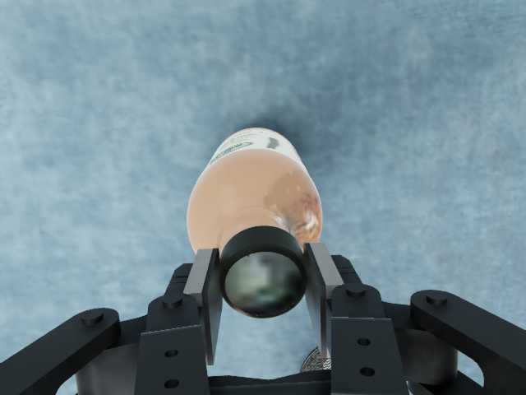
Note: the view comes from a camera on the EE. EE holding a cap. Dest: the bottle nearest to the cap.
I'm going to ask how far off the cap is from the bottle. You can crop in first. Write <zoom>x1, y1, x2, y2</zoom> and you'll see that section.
<zoom>160, 180, 310, 330</zoom>
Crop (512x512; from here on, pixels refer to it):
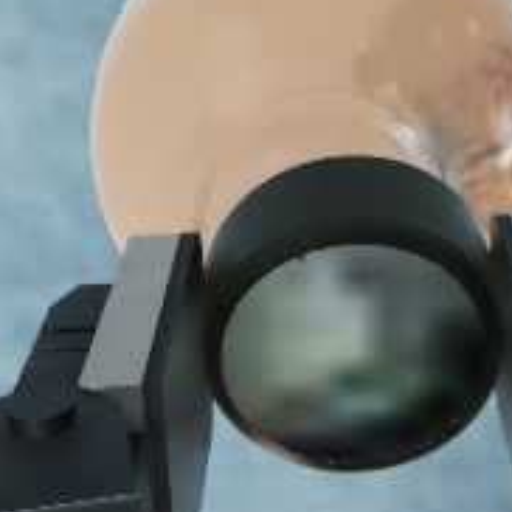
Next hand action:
Tilt the cap's back end 12° closer to the camera, pivoting on its leading end. Move the cap 3.1 mm left and 0.7 mm farther from the camera. Then guide it straight on.
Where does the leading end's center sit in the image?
[349, 275]
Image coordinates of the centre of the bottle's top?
[320, 254]
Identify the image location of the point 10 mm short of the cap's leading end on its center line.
[350, 330]
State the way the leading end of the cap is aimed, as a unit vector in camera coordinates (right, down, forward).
[-0.01, -0.42, 0.91]
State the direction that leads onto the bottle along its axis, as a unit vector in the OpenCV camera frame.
[-0.01, -0.23, 0.97]
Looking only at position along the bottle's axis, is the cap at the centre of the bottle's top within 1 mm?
No
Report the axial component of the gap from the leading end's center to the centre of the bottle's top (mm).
8.0 mm
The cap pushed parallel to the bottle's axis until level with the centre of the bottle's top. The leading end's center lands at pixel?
[348, 248]
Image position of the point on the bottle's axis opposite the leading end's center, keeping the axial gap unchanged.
[319, 281]
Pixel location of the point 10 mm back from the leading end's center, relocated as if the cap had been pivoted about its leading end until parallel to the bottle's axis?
[349, 312]
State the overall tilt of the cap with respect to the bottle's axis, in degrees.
12°
